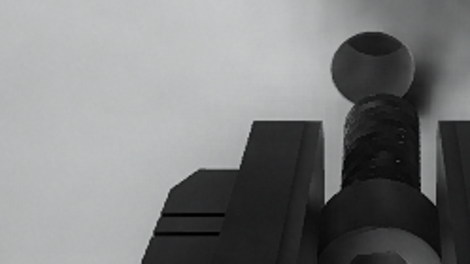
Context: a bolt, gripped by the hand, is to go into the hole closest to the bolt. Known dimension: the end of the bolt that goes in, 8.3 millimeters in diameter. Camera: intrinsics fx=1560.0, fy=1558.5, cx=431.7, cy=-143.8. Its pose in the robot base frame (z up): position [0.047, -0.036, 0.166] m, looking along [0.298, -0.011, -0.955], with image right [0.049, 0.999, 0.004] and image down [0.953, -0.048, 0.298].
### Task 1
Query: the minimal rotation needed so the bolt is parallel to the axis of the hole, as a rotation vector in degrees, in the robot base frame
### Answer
[1, -5, 0]
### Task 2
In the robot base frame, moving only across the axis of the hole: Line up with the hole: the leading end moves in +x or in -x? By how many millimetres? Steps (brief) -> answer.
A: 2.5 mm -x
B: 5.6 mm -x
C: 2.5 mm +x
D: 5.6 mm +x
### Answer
Move right ≈ -1.4 mm, along [0.12, 0.99, 0.00]
Move away from the camera ≈ -5.5 mm, along [0.99, -0.12, 0.00]
x: -1.4 × 0.12 + -5.5 × 0.99 = -5.6 mm
Answer: B
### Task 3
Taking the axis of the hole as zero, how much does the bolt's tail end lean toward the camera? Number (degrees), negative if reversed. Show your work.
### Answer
Leading end at [382, 123]
20 mm back along its center line: [379, 231]
If it were straight, that would be at [376, 217]
The difference has a component of 13.9 px away from the camera
At about 8.95 px/mm, that's 13.9 / 8.95 = 1.6 mm
Its tail end leans asin(1.6 / 20) = 5° that way, so its leading end points toward the camera
Answer: -5
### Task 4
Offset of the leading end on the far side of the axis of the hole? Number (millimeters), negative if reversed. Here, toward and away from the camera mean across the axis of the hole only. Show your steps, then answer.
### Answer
Leading end at [382, 123], hole at [372, 70]
Gap along the axis ≈ 1.9 mm
Pushed straight in, it lands at [382, 115]
Its miss has a component of 44.9 px away from the camera
Scale that way ≈ 8.16 px/mm
Offset = 44.9 / 8.16 = 5.5 mm
Answer: 5.5
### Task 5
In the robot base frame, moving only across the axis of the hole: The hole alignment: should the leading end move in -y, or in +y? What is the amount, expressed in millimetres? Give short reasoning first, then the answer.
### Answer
Move right ≈ -1.4 mm, along [0.12, 0.99, 0.00]
Move away from the camera ≈ -5.5 mm, along [0.99, -0.12, 0.00]
y: -1.4 × 0.99 + -5.5 × -0.12 = -0.7 mm
Answer: -y, 0.7 mm
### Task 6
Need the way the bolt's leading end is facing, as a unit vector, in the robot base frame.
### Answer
[-0.08, -0.01, -1.00]
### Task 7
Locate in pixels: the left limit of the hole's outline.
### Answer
[331, 67]
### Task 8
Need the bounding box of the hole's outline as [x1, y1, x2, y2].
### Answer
[332, 32, 413, 106]
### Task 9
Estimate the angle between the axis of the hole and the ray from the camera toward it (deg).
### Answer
25 degrees
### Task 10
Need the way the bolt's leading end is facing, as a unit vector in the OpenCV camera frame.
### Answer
[-0.02, -0.37, 0.93]
